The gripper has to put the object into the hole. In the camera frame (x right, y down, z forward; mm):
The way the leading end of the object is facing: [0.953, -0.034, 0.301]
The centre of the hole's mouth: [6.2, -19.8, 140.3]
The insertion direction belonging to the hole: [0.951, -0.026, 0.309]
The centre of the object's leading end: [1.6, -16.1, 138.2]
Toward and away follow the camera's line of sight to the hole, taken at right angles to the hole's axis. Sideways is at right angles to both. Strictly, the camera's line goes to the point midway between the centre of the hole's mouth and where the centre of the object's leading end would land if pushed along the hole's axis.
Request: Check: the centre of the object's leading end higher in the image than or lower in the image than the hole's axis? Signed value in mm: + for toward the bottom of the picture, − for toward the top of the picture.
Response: 3.5
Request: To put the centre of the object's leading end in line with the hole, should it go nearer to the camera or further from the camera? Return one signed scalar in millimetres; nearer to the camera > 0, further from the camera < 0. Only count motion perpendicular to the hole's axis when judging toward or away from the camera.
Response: -1.1
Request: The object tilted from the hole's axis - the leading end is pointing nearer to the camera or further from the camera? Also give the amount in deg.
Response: Nearer, 0.4°
